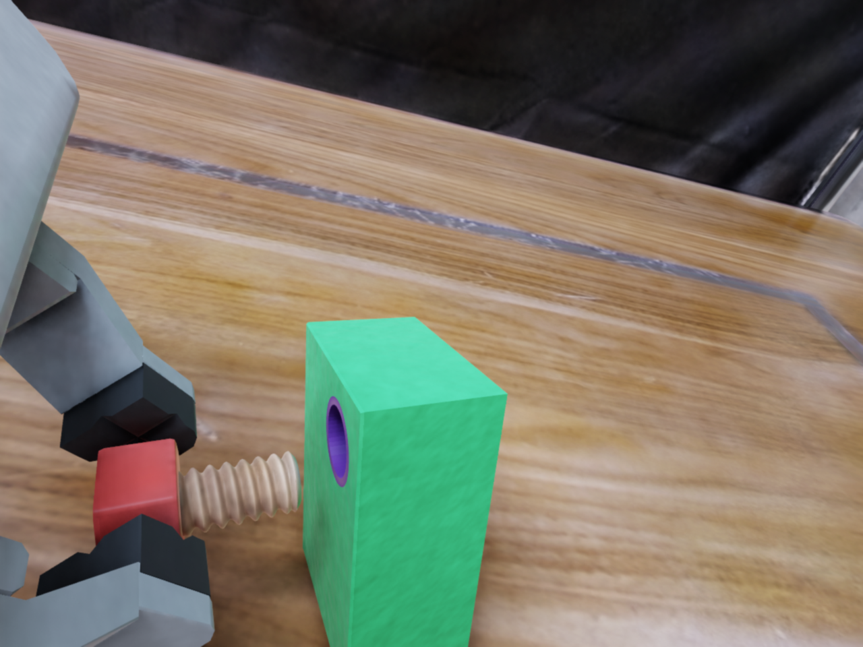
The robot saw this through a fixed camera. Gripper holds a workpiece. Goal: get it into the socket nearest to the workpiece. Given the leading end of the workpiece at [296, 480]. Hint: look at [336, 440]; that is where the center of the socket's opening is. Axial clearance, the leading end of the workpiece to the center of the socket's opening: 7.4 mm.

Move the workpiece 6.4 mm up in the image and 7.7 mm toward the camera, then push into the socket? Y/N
Yes. It's already straight, so go ahead.
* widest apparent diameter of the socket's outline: 74 px
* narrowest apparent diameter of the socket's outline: 17 px
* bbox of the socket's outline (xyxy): [328, 404, 346, 478]
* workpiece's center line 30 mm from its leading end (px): [127, 513]
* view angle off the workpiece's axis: 81°
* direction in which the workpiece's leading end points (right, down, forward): [0.90, -0.07, 0.44]
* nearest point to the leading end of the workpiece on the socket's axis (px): [299, 446]
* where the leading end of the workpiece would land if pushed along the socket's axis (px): [332, 474]
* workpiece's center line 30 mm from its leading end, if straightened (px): [128, 510]
